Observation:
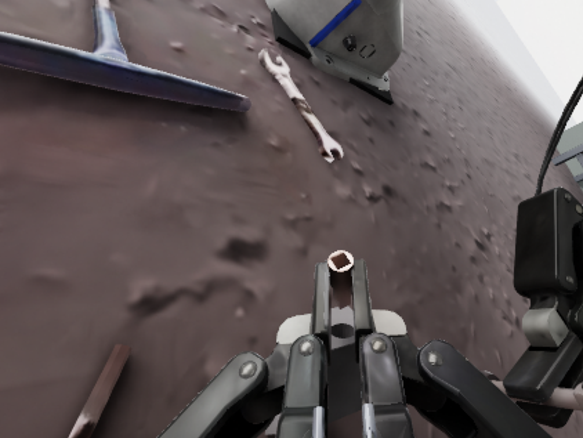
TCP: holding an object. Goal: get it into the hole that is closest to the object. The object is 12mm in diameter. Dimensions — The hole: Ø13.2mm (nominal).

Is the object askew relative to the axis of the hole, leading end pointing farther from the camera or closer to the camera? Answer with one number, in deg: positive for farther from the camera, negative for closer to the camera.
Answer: +32

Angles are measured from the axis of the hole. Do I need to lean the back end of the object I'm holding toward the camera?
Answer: No.

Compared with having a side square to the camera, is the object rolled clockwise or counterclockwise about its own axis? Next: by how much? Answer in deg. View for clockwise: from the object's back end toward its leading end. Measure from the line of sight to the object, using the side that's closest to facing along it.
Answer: Counterclockwise, 25 deg

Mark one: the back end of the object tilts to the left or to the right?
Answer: left

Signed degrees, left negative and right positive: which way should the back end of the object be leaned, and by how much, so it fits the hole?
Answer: +3°

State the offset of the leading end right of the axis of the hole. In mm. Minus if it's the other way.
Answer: -0.5
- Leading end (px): (342, 302)
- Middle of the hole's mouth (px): (342, 330)
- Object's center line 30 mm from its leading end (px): (341, 266)
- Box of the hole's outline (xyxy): [329, 323, 355, 338]
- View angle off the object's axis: 30 deg
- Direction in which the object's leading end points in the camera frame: [0.01, 0.76, 0.65]
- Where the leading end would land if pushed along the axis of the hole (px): (341, 329)
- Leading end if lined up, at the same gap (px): (343, 303)
